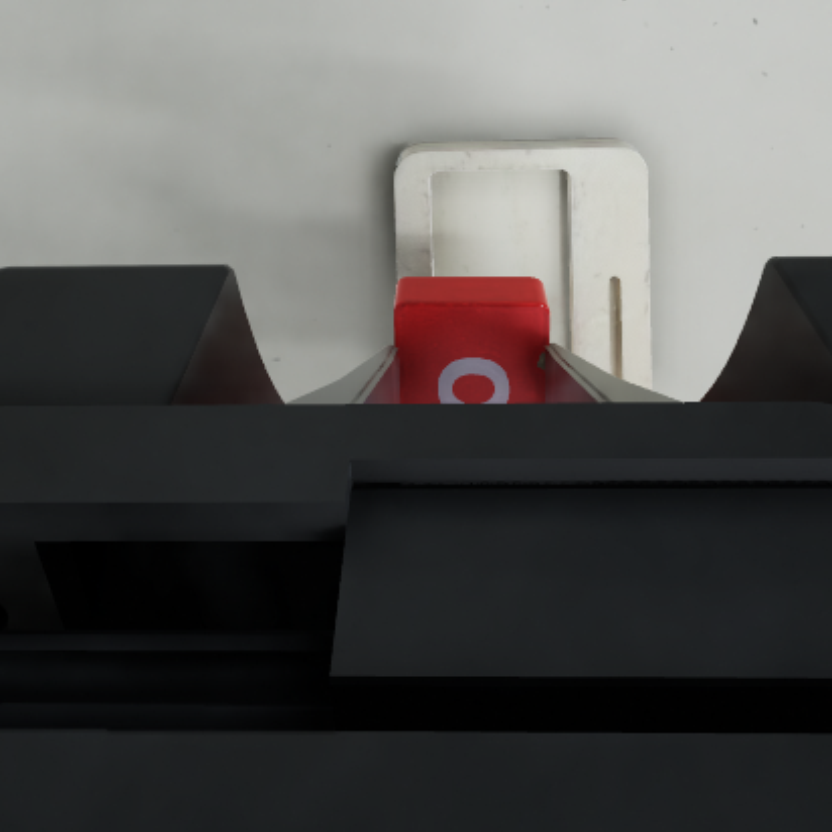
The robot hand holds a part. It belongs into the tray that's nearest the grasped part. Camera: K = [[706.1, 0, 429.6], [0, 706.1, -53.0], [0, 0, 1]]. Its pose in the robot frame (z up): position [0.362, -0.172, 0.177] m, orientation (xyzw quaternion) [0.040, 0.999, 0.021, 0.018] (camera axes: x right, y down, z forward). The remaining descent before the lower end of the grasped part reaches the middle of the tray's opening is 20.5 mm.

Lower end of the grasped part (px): (470, 345)
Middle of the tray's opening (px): (503, 309)
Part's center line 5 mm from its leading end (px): (471, 361)
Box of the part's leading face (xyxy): [396, 275, 544, 413]
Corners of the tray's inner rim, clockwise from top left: (428, 171), (570, 168), (577, 446), (437, 447)
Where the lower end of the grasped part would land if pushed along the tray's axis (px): (468, 294)
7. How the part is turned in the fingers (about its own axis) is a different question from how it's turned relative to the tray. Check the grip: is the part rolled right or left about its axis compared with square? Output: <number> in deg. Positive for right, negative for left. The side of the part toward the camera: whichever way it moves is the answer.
1
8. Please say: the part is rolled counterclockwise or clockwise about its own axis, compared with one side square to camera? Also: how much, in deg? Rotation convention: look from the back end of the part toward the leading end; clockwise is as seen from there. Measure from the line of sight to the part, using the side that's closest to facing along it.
2° clockwise
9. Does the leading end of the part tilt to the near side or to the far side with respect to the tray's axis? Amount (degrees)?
4° to the near side
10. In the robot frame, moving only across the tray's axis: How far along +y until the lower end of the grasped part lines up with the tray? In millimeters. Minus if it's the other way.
4.3
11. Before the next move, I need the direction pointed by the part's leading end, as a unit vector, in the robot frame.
[0.01, -0.08, -1.00]
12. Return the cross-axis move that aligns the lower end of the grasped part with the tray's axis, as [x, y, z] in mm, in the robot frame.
[-8.1, 4.3, 0.0]
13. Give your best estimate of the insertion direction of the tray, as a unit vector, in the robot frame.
[0.00, 0.00, -1.00]
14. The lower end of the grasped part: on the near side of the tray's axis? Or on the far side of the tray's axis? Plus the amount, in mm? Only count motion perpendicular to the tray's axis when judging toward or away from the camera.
4.4 mm to the near side
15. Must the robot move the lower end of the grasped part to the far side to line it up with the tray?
Yes
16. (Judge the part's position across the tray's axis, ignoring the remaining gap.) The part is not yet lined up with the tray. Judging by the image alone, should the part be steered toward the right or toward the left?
Toward the right
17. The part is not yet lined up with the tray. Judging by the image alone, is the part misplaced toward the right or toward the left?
Toward the left
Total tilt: 4°
